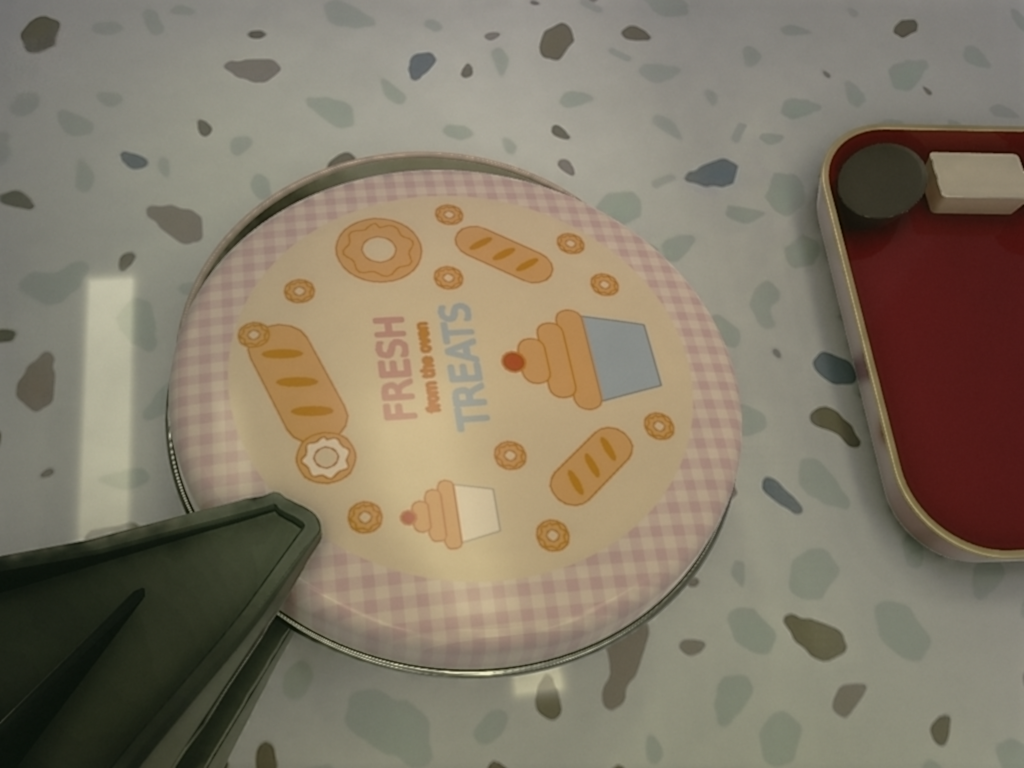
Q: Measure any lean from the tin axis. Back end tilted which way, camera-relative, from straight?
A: Away from the camera.

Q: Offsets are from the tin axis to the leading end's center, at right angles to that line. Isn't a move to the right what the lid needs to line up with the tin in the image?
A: No

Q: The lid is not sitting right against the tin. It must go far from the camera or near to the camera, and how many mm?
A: Far from the camera, by 21 mm.

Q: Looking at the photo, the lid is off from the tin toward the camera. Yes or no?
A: Yes

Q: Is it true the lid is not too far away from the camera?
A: Yes
